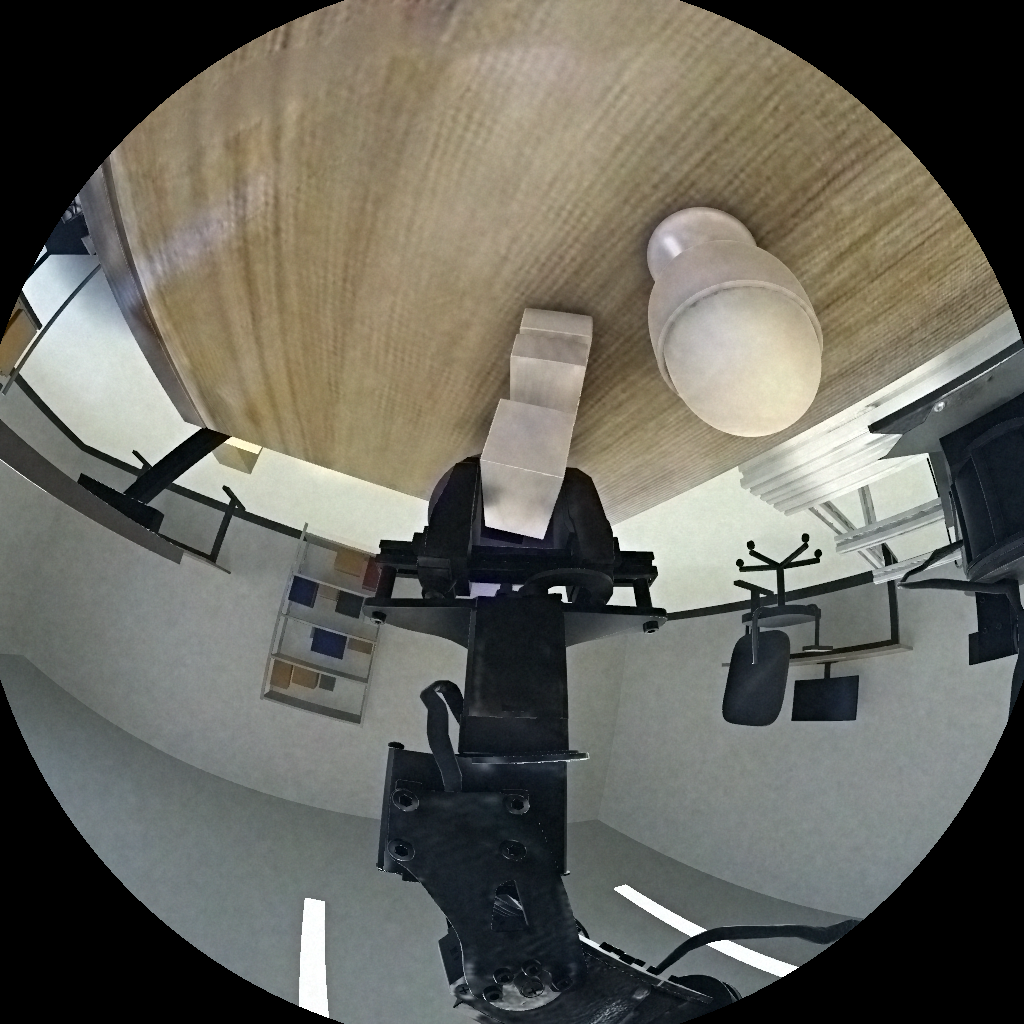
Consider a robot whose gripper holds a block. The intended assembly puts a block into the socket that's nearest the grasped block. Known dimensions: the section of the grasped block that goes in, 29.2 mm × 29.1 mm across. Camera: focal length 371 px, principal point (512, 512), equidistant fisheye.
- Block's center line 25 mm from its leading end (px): (523, 483)
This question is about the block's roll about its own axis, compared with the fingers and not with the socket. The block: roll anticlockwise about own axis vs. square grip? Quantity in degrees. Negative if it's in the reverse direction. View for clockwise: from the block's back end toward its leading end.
-11
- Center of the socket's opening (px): (497, 510)
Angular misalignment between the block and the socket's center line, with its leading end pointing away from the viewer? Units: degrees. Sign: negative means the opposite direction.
0
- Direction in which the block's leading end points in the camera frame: [-0.03, 0.40, 0.92]
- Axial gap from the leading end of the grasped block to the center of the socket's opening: 2.9 mm
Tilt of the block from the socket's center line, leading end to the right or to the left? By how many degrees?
0 degrees
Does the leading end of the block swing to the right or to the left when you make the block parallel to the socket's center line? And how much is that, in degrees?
0 degrees
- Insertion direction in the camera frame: [-0.03, 0.39, 0.92]
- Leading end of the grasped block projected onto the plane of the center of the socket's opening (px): (520, 509)
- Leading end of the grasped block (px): (520, 506)
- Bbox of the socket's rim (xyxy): [460, 479, 532, 544]
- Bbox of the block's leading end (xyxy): [485, 476, 554, 539]
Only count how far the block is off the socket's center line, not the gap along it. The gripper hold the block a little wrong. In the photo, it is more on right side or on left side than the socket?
Right side
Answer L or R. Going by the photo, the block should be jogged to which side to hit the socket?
L
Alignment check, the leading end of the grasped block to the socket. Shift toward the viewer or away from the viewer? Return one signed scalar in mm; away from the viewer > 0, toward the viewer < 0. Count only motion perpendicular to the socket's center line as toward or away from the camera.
-1.6
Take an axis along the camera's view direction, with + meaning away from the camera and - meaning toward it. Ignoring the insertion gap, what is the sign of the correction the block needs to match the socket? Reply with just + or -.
-
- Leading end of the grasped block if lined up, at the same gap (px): (497, 508)
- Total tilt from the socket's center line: 0 degrees
